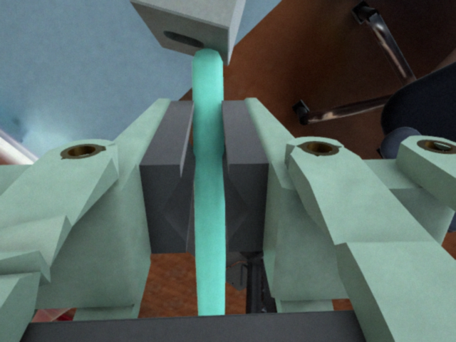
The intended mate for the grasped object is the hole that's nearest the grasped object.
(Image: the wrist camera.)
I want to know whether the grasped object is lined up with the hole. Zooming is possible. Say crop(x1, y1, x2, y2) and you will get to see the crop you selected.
crop(110, 30, 270, 190)
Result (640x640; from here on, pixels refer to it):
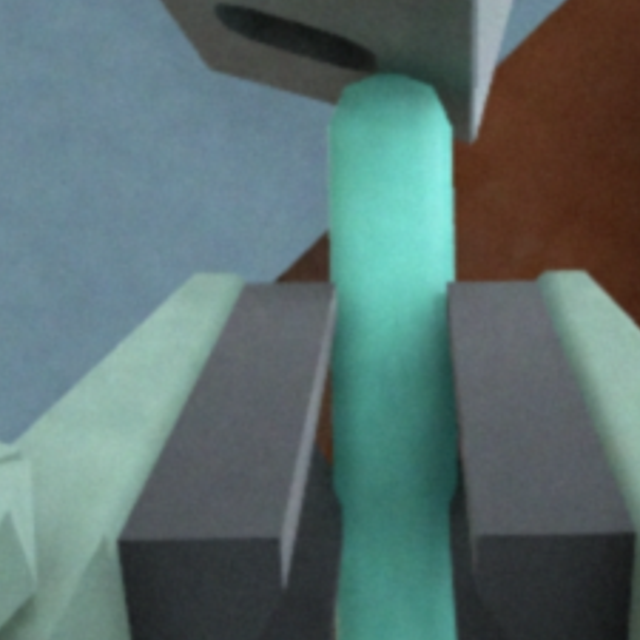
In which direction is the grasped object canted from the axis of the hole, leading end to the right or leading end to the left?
left
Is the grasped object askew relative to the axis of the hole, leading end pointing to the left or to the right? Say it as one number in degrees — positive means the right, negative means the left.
-16
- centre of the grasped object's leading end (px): (389, 77)
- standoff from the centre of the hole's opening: 0.9 mm
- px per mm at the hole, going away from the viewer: 3.3
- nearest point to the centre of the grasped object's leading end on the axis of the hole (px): (294, 50)
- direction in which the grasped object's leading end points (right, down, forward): [0.00, -0.99, -0.14]
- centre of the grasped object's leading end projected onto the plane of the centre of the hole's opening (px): (391, 67)
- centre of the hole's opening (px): (297, 39)
